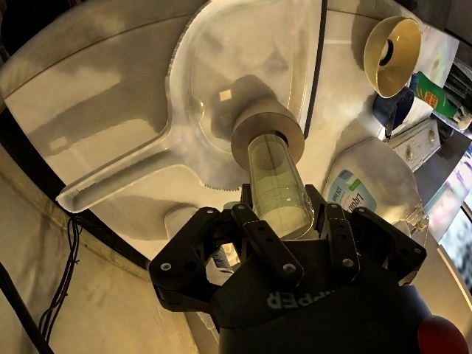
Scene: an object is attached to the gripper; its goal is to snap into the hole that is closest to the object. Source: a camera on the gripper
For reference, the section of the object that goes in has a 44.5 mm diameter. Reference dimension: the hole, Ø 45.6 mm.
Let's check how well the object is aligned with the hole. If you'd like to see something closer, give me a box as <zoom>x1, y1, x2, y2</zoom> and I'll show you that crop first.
<zoom>160, 90, 330, 260</zoom>
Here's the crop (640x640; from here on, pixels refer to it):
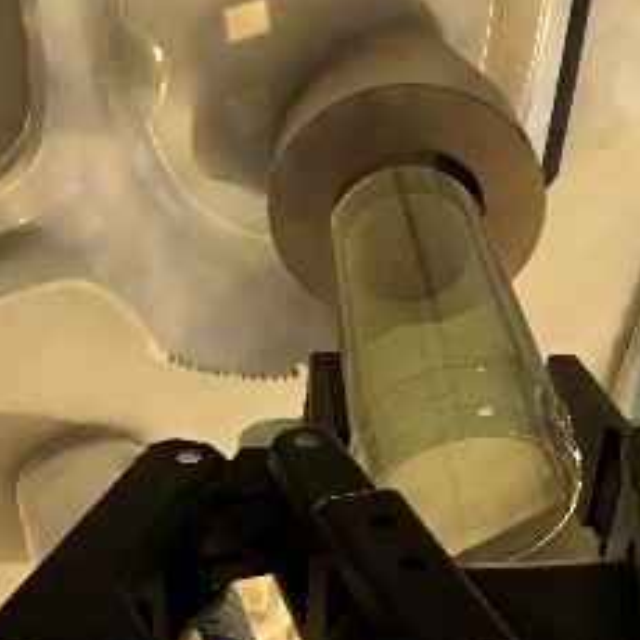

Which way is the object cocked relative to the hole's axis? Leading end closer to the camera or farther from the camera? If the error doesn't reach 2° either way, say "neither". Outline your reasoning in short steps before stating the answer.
If it were straight, the object would be seen about 32° from end-on
It's seen about 31° from end-on
Its tail end leans 32 - 31 = 1° closer to the camera, so its leading end points farther from the camera
Final answer: neither

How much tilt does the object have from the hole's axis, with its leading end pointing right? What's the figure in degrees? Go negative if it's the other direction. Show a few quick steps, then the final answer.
Leading end at [404, 234]
50 mm back along its center line: [431, 340]
If it were straight, that would be at [417, 346]
The difference has a component of 14.6 px right
At about 4.29 px/mm, that's 14.6 / 4.29 = 3.4 mm
Its tail end leans asin(3.4 / 50) = 4° that way, so its leading end points left
Final answer: -4

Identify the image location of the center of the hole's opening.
[408, 215]

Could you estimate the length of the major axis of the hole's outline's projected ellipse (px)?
154

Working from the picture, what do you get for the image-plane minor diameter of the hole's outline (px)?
132

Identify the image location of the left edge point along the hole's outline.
[332, 225]

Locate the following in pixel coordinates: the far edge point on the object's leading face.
[412, 296]

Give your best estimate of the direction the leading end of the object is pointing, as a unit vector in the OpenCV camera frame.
[0.00, -0.59, 0.81]

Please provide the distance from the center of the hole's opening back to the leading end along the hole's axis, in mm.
10.2

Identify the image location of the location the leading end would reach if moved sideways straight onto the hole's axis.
[411, 233]

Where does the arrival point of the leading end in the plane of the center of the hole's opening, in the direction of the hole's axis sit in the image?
[402, 216]
